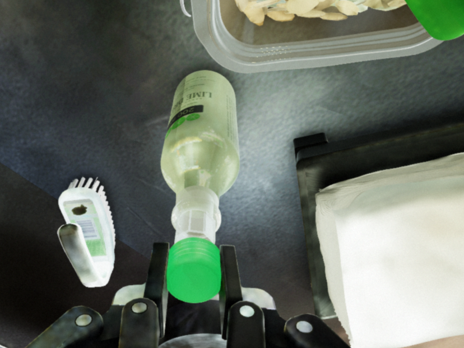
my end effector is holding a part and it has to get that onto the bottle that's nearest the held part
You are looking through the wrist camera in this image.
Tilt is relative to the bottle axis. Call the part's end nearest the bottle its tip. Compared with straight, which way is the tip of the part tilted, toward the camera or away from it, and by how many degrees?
Away from the camera, 11°
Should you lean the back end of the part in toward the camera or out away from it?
away
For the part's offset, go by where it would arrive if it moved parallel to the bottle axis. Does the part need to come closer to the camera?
Yes.
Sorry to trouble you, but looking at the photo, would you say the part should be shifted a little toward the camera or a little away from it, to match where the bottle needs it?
toward
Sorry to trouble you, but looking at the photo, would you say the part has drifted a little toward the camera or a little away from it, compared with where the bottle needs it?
away
